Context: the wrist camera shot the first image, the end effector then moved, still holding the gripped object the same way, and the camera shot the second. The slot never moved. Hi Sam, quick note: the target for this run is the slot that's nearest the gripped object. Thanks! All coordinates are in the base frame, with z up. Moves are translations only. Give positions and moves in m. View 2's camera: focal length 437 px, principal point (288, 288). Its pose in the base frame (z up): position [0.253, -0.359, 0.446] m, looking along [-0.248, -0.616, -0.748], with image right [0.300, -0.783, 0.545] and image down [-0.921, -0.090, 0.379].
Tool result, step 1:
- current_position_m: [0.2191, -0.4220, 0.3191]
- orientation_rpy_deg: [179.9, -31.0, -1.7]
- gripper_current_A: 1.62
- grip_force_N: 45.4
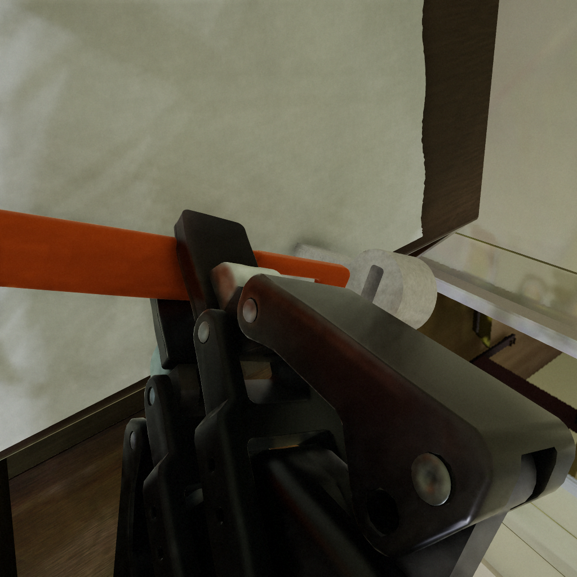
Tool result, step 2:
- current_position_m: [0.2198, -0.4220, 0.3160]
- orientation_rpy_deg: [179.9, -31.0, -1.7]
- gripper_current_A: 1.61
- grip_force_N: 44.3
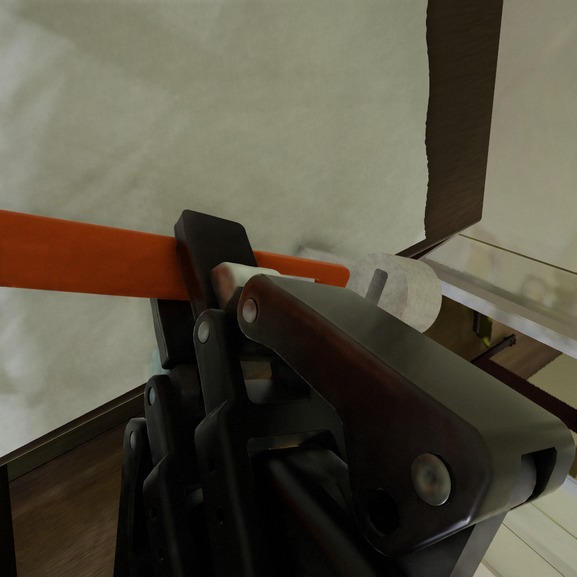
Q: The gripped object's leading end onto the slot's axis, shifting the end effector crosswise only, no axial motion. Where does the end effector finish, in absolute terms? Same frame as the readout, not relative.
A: [0.2196, -0.4220, 0.3162]

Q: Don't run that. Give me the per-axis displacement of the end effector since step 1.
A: [0.0007, 0.0000, -0.0031]

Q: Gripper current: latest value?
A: 1.61 A

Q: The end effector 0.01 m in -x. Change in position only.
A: [-0.0100, 0.0000, 0.0000]
